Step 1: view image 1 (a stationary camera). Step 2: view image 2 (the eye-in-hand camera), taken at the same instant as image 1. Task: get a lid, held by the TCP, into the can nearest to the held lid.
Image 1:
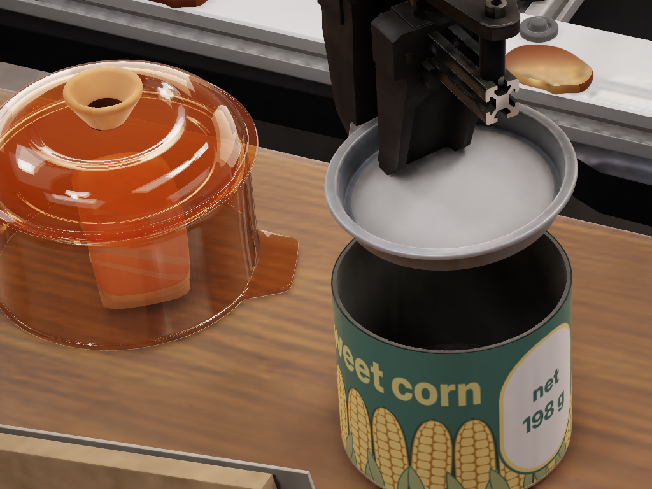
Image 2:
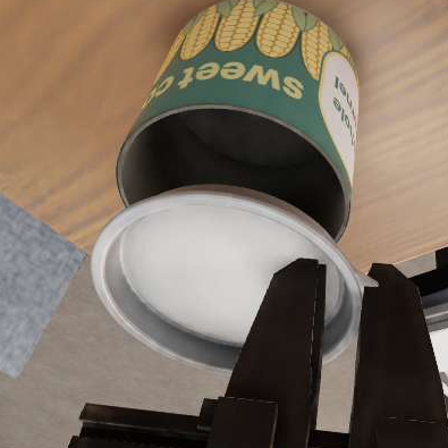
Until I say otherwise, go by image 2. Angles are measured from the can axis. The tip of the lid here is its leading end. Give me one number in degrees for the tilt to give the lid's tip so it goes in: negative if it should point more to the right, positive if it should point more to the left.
+2°
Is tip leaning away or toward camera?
away
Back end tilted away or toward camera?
toward
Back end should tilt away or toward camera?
away
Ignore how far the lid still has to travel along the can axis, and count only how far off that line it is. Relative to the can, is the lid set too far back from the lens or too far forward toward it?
Too far back from the lens, 2.4 mm.
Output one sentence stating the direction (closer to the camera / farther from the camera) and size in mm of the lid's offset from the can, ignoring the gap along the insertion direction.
The lid is 2.4 mm farther from the camera.
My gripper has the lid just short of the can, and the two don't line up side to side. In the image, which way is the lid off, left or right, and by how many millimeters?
Right, 5.0 mm
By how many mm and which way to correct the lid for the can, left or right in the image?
5.0 mm left
